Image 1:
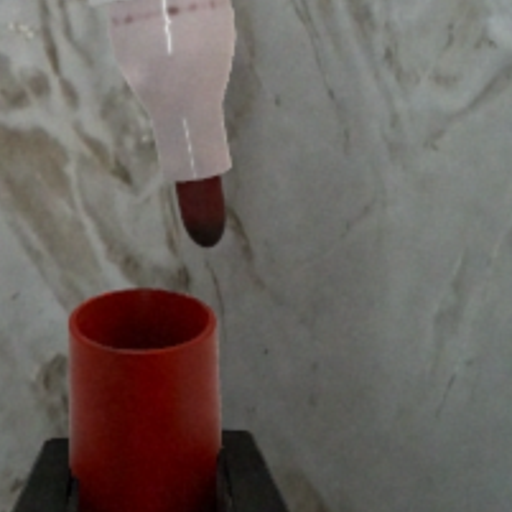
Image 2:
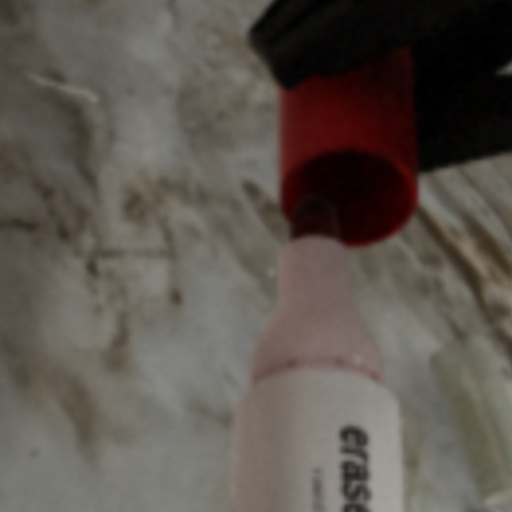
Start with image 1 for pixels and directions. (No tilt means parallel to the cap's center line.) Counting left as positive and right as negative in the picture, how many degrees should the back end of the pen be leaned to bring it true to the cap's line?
-9.2°

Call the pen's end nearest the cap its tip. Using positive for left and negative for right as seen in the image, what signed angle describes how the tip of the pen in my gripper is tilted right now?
-9.2°

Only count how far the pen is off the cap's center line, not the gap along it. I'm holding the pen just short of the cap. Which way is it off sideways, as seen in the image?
Right.

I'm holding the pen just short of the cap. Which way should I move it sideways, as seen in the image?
Left.

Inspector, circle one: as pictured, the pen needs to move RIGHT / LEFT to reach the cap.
Left

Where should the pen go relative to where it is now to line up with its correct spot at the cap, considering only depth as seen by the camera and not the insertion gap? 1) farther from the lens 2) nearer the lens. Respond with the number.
2

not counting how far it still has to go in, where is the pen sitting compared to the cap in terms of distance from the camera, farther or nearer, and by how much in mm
farther, 0.7 mm

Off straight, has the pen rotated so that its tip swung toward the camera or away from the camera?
Toward the camera

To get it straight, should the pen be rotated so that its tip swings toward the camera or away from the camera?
Away from the camera
